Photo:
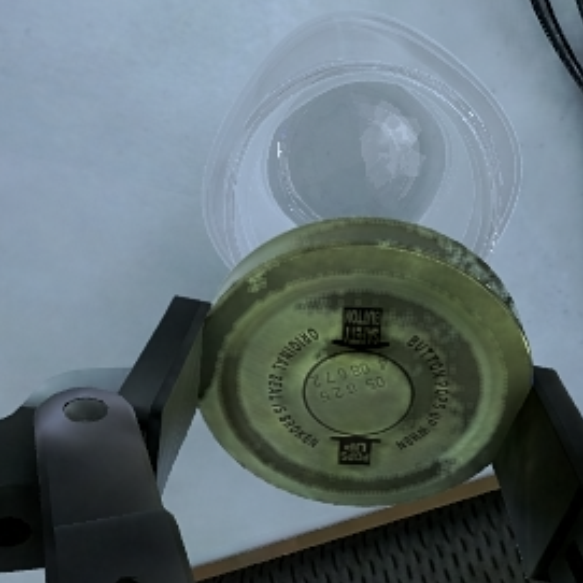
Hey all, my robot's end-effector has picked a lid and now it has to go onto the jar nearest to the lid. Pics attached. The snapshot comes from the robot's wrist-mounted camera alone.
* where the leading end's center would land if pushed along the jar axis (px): [359, 340]
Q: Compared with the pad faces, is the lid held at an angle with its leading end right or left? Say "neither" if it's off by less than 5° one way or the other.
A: neither
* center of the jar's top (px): [361, 218]
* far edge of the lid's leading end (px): [368, 473]
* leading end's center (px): [360, 365]
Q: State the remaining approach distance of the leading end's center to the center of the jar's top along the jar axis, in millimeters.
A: Can't tell exactly from nearly end-on: roughly 11 to 25 mm. A side view would help.
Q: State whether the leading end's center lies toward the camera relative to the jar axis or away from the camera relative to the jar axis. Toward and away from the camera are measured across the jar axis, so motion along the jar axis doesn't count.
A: away
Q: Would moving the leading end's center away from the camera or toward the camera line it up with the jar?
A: toward
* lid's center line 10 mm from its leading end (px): [359, 395]
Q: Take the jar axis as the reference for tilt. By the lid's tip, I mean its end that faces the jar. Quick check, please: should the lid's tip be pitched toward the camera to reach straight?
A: No
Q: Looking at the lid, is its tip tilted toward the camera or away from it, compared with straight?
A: toward
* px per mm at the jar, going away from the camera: 4.8
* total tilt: 14°
